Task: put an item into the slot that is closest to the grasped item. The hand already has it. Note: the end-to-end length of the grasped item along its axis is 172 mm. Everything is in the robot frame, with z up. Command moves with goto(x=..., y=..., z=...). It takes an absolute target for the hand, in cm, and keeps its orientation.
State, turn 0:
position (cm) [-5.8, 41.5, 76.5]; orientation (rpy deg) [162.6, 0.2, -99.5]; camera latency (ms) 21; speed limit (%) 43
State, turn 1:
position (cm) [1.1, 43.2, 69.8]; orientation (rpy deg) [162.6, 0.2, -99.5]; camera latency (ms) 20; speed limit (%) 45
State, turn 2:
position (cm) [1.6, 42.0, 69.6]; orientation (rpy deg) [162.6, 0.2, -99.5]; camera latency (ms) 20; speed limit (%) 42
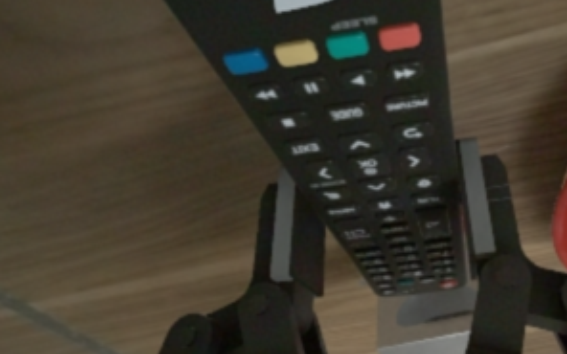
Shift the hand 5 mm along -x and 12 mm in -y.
goto(x=1.1, y=40.8, z=69.6)
